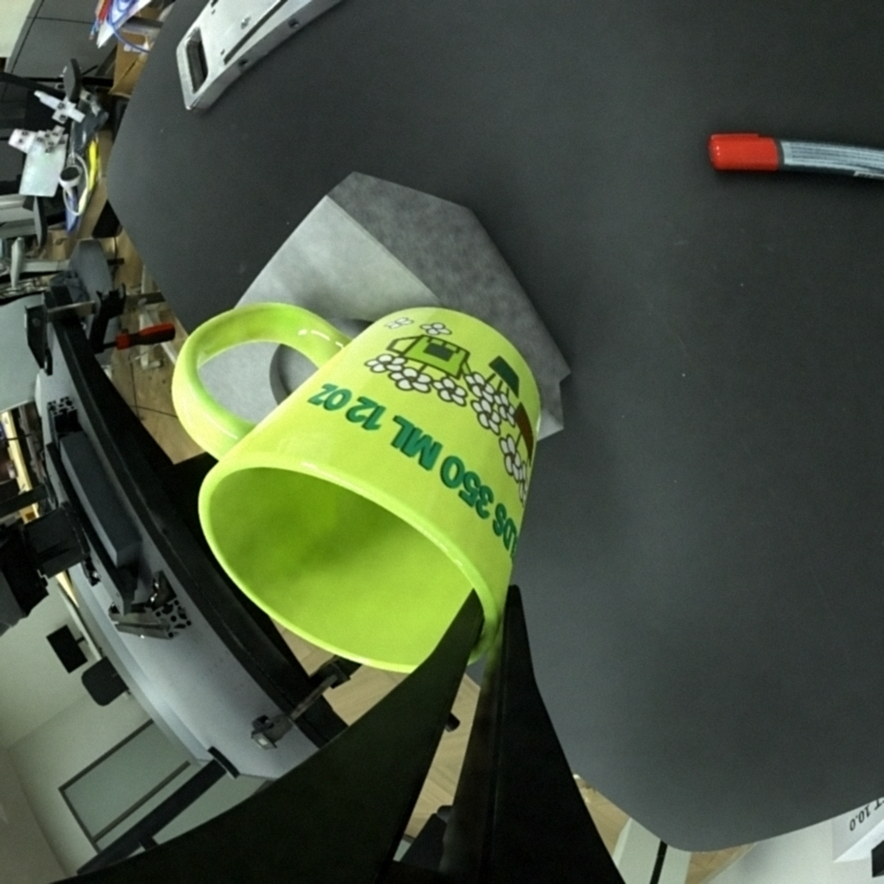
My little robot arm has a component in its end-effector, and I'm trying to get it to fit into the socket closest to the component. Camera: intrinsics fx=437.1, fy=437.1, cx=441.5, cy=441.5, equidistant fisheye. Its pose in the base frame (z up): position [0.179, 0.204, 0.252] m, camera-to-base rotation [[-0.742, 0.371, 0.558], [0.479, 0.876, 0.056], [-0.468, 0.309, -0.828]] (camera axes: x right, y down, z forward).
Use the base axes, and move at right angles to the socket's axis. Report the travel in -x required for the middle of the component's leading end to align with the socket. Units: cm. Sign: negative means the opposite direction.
-3.65
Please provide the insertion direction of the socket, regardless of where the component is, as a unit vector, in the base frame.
[0.00, -0.57, -0.83]
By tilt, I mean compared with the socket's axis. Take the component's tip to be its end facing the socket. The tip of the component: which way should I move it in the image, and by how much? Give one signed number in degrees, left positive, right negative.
13°
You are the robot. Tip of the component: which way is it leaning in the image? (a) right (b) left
a
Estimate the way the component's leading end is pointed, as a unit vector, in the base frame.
[0.02, -0.32, -0.95]
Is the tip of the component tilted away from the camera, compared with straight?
Yes
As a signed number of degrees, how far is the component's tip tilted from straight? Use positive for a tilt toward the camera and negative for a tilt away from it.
-10°
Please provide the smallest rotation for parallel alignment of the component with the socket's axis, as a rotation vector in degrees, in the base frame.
[-16, 1, -1]
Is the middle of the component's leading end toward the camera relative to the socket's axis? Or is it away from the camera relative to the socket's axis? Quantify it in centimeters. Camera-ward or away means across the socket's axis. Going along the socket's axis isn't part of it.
Toward, 2.17 cm
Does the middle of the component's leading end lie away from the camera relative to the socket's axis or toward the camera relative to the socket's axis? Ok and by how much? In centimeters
Toward, 2.17 cm
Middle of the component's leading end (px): (438, 403)
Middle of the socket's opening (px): (359, 399)
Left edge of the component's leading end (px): (347, 367)
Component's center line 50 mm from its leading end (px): (394, 481)
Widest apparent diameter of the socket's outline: 192 px
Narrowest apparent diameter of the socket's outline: 135 px
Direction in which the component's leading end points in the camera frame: [0.28, -0.57, 0.78]
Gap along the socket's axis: 1.12 cm
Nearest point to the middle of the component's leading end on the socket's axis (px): (353, 417)
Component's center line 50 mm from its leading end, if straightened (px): (420, 506)
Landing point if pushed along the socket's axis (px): (441, 385)
